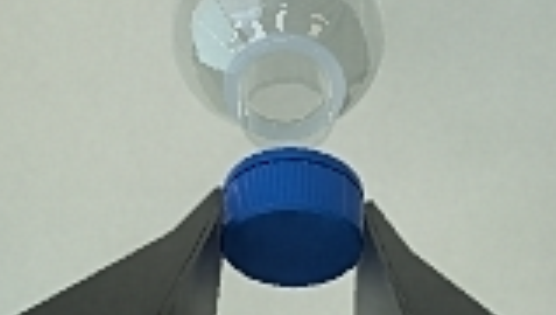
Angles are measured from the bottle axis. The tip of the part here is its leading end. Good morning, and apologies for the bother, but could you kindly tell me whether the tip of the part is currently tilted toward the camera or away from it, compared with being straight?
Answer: Toward

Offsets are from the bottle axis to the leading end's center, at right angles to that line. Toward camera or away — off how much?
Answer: 2.2 mm toward the camera.

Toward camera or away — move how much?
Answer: 2.2 mm away from the camera.

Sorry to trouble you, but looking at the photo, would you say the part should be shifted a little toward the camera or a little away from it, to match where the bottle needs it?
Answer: away

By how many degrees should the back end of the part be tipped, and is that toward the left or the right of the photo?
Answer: 5°, toward the right.

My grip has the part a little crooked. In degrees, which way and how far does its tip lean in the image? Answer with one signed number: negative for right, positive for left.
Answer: -5°

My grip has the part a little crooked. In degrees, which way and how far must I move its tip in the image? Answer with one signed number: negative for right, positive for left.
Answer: 5°
